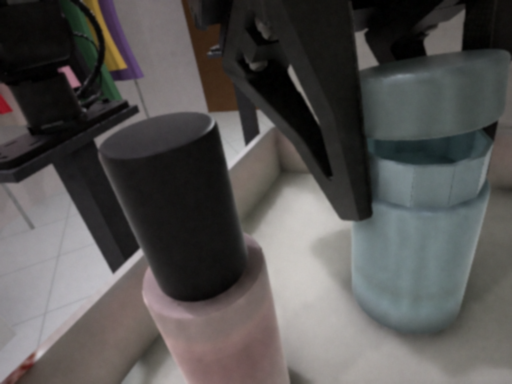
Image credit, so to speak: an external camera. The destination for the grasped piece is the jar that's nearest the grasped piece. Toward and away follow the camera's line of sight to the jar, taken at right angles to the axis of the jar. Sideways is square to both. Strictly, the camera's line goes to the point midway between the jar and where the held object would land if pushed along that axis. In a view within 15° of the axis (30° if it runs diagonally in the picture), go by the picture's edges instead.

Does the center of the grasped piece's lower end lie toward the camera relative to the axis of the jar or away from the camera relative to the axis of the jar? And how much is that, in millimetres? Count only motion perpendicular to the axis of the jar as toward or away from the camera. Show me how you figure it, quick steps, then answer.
Leading end at [417, 119], jar at [420, 139]
Gap along the axis ≈ 4.8 mm
Pushed straight on, it lands at [415, 134]
Its miss has a component of 4.6 px away from the camera
Scale that way ≈ 1.34 px/mm
Offset = 4.6 / 1.34 = 3.4 mm
Answer: away, 3.4 mm
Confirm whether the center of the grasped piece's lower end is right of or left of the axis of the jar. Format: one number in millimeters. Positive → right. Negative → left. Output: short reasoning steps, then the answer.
Leading end at [417, 119], jar at [420, 139]
Gap along the axis ≈ 4.8 mm
Pushed straight on, it lands at [415, 134]
Its miss has a component of 4.8 px left
Scale that way ≈ 3.64 px/mm
Offset = 4.8 / 3.64 = 1.3 mm
Answer: -1.3
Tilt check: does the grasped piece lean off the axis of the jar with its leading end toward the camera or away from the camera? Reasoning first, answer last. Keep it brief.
Leading end at [417, 119]
10 mm back along its center line: [417, 85]
If it were straight, that would be at [421, 86]
The difference has a component of 1.1 px away from the camera
At about 1.02 px/mm, that's 1.1 / 1.02 = 1.1 mm
Its upper end leans asin(1.1 / 10) = 6° that way, so its leading end points toward the camera
Answer: toward
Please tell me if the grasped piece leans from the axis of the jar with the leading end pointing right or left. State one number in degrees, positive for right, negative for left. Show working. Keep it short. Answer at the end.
Leading end at [417, 119]
10 mm back along its center line: [417, 85]
If it were straight, that would be at [421, 86]
The difference has a component of 3.7 px left
At about 3.87 px/mm, that's 3.7 / 3.87 = 1.0 mm
Its upper end leans asin(1.0 / 10) = 6° that way, so its leading end points right
Answer: 6
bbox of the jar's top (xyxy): [358, 117, 492, 167]
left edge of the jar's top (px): [358, 137]
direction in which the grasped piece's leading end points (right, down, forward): [0.20, 0.90, 0.39]
